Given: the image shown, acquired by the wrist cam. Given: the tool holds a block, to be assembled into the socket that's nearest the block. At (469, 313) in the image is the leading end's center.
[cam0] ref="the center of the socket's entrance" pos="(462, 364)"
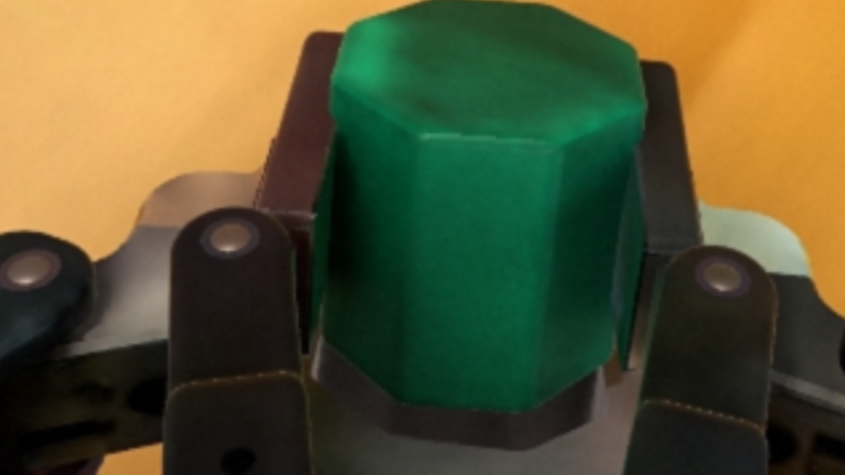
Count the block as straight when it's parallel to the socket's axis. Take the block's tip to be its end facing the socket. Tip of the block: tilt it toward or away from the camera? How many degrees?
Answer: Toward, 12°

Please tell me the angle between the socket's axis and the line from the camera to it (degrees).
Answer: 62 deg

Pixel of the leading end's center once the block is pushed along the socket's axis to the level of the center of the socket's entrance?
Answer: (461, 363)

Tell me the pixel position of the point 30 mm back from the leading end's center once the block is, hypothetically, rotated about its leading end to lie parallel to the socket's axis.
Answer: (502, 96)
